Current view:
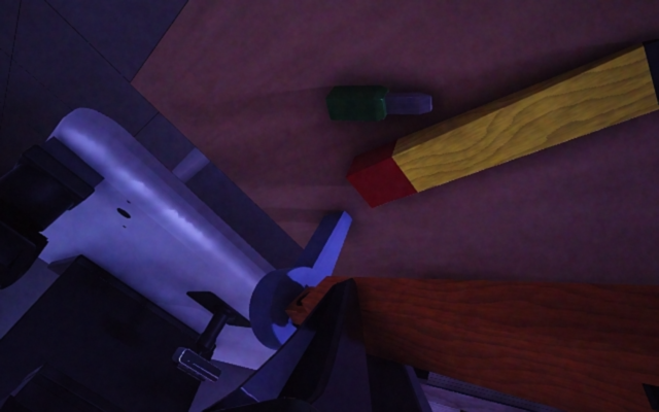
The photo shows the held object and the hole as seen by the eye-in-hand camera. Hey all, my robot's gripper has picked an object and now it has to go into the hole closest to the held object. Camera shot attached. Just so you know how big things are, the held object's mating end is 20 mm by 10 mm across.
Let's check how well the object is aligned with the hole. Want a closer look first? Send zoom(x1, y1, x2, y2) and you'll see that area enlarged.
zoom(200, 180, 400, 380)
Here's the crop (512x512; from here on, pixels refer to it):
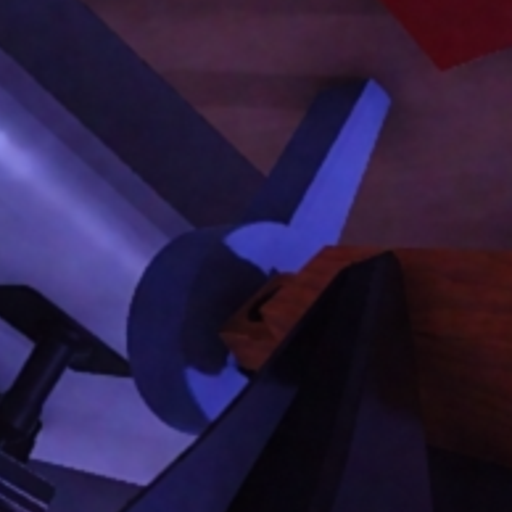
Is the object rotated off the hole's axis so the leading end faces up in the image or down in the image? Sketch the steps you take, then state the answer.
Leading end at (256, 317)
50 mm back along its center line: (403, 340)
If it were straight, that would be at (428, 318)
The difference has a component of 22.5 px down in the image
At about 5.79 px/mm, that's 22.5 / 5.79 = 3.9 mm
Its back end leans asin(3.9 / 50) = 4° that way, so its leading end points up in the image
=> up
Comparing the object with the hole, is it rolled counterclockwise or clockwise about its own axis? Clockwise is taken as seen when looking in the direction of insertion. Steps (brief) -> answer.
Across its leading end, its midline runs from (225, 347) to (284, 289)
Matched to the hole, that would run from (233, 356) to (277, 280)
So it's rolled about 18° clockwise
=> clockwise
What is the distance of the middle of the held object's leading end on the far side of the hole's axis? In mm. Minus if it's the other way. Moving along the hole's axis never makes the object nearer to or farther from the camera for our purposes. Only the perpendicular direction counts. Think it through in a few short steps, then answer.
Leading end at (256, 317), hole at (270, 329)
Gap along the axis ≈ 1.9 mm
Pushed straight in, it lands at (250, 317)
Its miss has a component of 20.1 px closer to the camera
Scale that way ≈ 3.43 px/mm
Offset = 20.1 / 3.43 = 5.9 mm
=> -5.9
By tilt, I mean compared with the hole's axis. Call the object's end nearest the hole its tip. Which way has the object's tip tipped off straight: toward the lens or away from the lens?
Away from the lens, by 7°.
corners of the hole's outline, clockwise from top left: (272, 266), (310, 299), (268, 394), (225, 361)
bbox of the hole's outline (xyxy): [225, 266, 310, 394]
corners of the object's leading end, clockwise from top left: (214, 330), (274, 273), (294, 305), (236, 363)
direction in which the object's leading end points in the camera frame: [-0.59, 0.15, 0.79]
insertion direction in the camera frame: [-0.69, 0.20, 0.69]
